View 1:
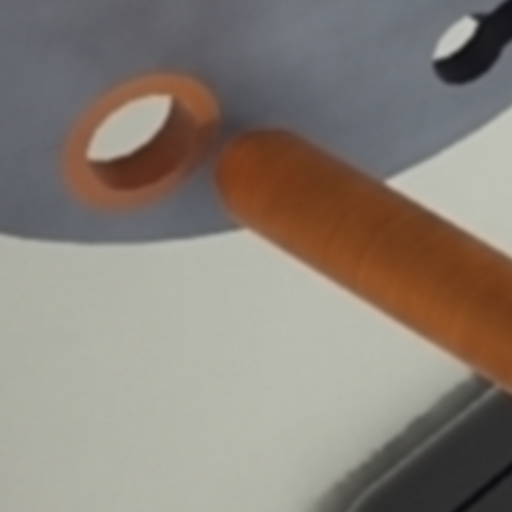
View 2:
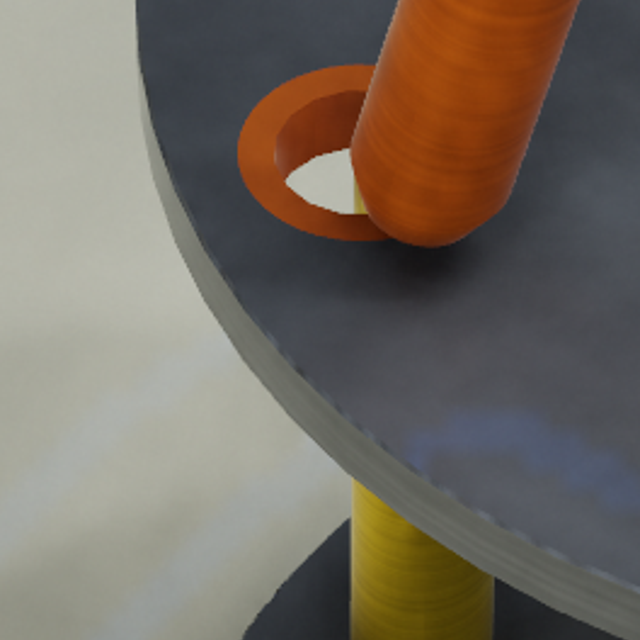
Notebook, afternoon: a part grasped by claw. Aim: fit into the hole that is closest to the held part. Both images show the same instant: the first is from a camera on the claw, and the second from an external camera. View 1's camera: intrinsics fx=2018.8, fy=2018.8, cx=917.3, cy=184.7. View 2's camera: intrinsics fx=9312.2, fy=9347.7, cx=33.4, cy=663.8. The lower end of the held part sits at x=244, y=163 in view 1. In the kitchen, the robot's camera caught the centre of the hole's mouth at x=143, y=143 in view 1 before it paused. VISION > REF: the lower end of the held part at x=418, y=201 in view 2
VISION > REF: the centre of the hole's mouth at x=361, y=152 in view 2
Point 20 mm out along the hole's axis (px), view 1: x=234, y=249
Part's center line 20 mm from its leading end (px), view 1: x=365, y=236
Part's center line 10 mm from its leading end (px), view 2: x=451, y=108
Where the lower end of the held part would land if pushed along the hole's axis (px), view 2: x=418, y=245
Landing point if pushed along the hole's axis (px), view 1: x=225, y=141

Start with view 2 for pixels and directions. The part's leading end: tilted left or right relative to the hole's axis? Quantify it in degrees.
Left, 13°

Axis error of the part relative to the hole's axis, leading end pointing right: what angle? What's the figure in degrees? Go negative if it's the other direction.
-13

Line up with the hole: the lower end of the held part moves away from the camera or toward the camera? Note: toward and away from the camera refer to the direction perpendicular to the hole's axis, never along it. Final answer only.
Away

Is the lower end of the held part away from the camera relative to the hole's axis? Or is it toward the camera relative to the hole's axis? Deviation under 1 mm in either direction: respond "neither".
Toward

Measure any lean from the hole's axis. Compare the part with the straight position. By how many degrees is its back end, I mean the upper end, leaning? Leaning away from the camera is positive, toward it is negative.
-2°

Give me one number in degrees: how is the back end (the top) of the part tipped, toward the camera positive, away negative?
+2°

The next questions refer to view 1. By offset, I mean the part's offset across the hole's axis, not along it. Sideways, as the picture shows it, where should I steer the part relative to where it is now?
Further left

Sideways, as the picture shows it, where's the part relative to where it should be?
Too far right
